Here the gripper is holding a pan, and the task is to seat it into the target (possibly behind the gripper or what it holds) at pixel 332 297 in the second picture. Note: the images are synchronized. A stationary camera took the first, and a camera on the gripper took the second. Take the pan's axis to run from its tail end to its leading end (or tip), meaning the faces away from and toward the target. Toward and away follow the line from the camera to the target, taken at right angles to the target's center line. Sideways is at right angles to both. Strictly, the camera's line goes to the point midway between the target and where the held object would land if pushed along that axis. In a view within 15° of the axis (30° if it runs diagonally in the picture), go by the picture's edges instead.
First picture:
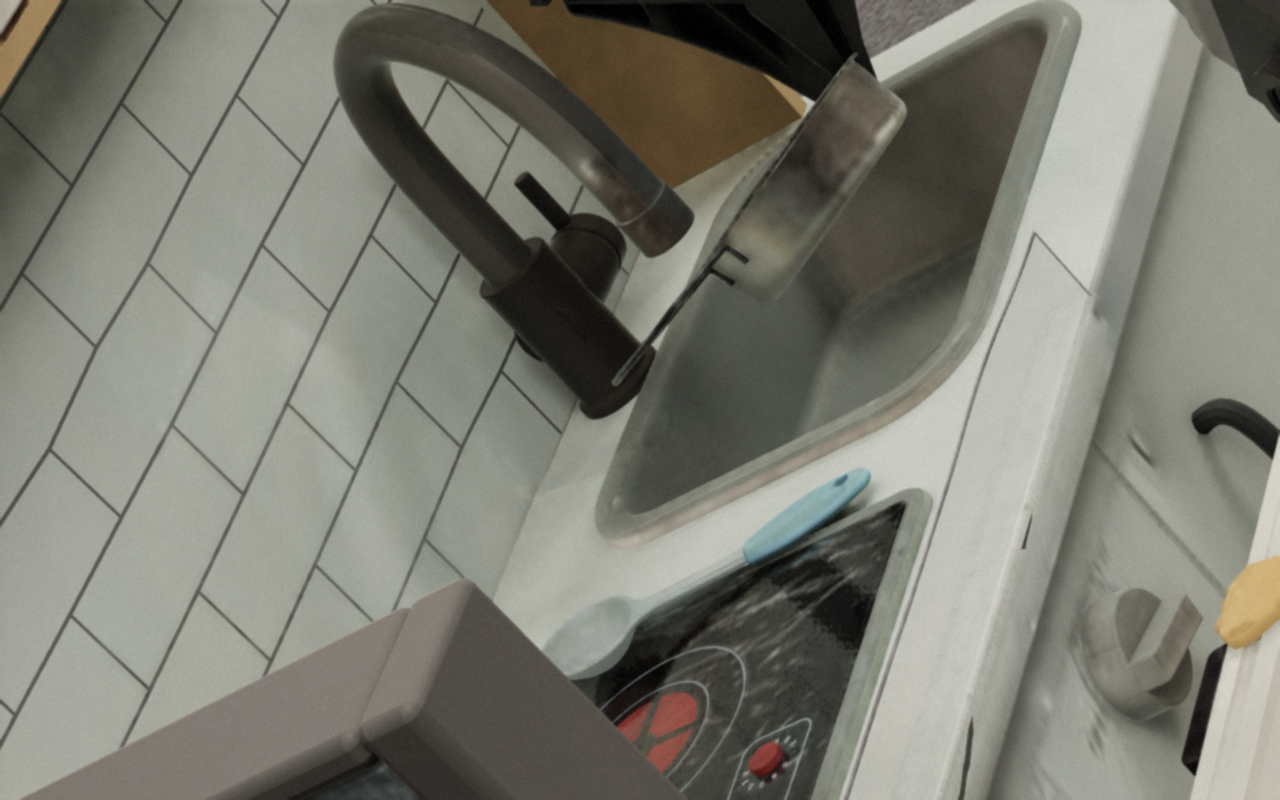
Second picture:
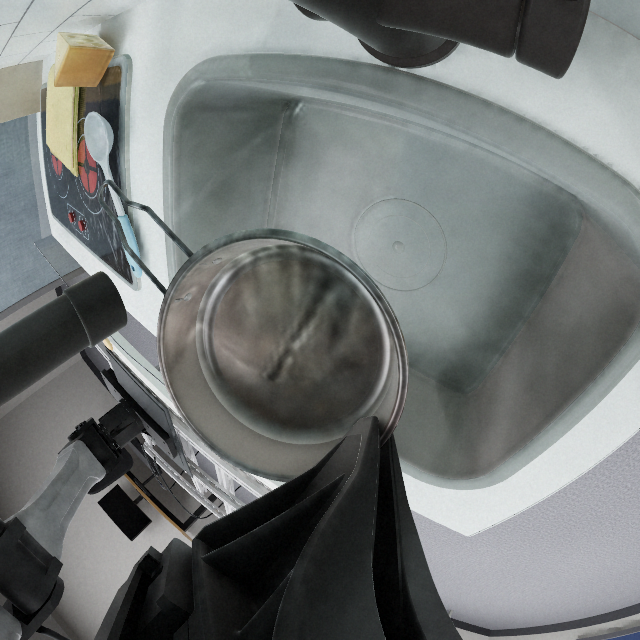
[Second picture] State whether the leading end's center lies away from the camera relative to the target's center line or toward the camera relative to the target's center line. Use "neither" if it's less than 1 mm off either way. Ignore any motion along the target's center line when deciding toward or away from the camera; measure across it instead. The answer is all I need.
Away
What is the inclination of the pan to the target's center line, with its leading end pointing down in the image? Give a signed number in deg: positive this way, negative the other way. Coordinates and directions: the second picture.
0
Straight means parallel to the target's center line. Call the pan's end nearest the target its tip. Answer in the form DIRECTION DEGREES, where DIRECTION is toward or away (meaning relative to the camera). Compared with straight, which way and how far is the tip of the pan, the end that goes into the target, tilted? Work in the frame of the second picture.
away 25
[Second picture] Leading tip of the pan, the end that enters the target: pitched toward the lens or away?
Away
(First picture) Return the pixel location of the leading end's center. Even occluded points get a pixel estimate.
[841, 209]
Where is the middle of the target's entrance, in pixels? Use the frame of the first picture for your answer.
[833, 258]
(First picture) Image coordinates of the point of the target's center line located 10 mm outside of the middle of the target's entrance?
[816, 239]
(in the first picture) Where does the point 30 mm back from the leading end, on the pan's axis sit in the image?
[774, 161]
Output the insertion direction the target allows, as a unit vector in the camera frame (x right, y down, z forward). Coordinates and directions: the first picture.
[0.64, 0.68, 0.36]
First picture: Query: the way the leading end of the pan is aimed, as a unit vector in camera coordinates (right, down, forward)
[0.82, 0.58, -0.03]
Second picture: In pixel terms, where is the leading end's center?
[289, 349]
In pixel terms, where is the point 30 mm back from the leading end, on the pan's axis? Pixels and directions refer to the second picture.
[261, 375]
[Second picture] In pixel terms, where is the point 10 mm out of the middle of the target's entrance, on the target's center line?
[320, 307]
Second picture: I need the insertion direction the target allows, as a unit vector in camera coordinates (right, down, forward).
[0.51, -0.48, 0.72]
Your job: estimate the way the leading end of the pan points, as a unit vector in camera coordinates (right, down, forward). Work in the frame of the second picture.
[0.24, -0.22, 0.95]
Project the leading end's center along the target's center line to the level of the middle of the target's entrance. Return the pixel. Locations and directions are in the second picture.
[312, 327]
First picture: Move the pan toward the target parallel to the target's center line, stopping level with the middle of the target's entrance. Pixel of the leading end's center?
[873, 245]
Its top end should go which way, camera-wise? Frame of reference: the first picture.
Toward the camera.
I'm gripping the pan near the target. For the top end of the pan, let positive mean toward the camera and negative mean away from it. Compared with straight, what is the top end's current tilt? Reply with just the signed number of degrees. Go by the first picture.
-22
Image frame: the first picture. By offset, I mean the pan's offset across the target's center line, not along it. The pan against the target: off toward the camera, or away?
toward the camera
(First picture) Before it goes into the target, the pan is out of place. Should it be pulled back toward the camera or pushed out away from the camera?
Pushed out
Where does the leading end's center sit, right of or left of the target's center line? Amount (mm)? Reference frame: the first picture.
Right, 14 mm
